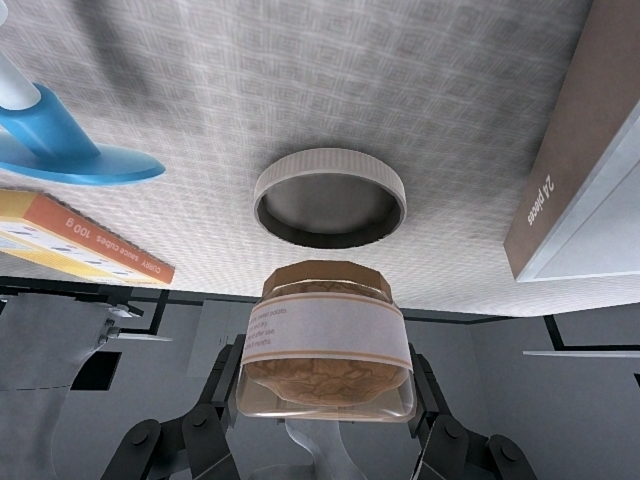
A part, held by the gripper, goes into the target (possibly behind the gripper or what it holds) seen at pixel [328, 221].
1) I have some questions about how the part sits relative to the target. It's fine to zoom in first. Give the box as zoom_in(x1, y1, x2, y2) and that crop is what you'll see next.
zoom_in(180, 110, 550, 480)
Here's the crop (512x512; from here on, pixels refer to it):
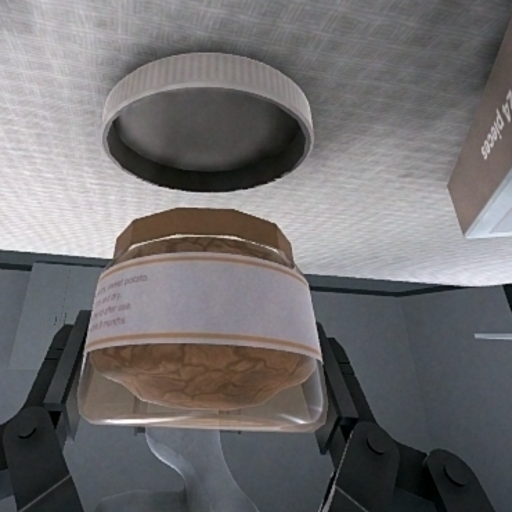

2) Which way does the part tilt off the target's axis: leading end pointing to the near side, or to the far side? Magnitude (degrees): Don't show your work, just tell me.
10° to the far side

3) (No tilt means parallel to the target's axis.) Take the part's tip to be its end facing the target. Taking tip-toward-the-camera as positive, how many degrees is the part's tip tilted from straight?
-10 degrees

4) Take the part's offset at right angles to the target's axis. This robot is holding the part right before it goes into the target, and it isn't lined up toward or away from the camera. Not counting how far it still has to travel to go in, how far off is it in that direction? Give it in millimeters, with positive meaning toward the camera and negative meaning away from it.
-31 mm

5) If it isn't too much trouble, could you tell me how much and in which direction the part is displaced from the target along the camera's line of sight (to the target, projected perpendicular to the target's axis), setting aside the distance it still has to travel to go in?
31 mm away from the camera

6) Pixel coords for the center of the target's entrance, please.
(205, 153)

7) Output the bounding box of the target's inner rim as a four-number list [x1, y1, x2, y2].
[106, 88, 304, 192]

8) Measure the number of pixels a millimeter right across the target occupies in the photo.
2.5

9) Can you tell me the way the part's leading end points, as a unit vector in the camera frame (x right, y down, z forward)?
[0.03, -0.81, 0.59]

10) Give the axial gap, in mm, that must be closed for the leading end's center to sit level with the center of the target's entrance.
32 mm

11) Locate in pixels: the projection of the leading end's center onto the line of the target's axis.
(203, 230)

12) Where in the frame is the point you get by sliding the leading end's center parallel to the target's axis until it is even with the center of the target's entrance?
(204, 186)

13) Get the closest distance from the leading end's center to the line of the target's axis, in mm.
31
